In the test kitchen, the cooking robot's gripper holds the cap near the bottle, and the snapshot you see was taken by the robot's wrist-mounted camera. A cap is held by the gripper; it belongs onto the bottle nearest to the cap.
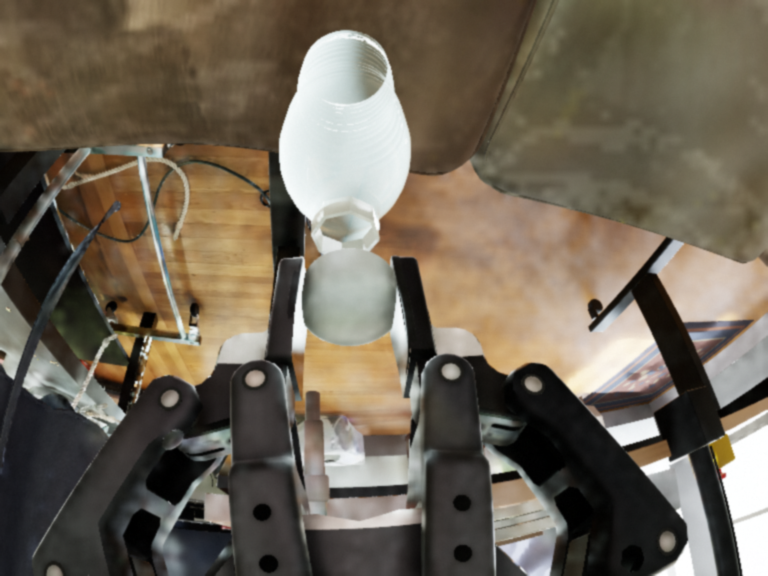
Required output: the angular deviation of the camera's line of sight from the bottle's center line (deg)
43.8 degrees

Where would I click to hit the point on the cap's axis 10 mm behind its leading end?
(350, 309)

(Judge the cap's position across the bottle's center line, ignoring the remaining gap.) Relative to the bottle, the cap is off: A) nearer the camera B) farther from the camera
A

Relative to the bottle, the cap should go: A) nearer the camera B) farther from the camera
B

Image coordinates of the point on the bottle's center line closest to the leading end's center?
(347, 291)

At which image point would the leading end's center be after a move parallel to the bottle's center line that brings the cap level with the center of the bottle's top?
(347, 233)

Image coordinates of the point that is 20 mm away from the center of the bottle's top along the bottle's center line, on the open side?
(346, 280)

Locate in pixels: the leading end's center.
(349, 288)

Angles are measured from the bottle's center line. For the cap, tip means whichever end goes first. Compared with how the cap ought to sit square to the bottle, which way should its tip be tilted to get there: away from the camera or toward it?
Toward it

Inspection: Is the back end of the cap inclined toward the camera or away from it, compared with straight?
The back end is inclined 13.3° toward the camera.

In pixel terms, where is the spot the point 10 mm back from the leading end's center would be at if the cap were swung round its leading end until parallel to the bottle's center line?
(350, 314)

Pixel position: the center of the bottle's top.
(345, 237)

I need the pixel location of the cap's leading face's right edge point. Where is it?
(397, 286)

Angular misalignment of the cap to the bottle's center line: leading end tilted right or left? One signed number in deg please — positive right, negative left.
0.5

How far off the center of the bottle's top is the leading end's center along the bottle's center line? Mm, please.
24.5 mm
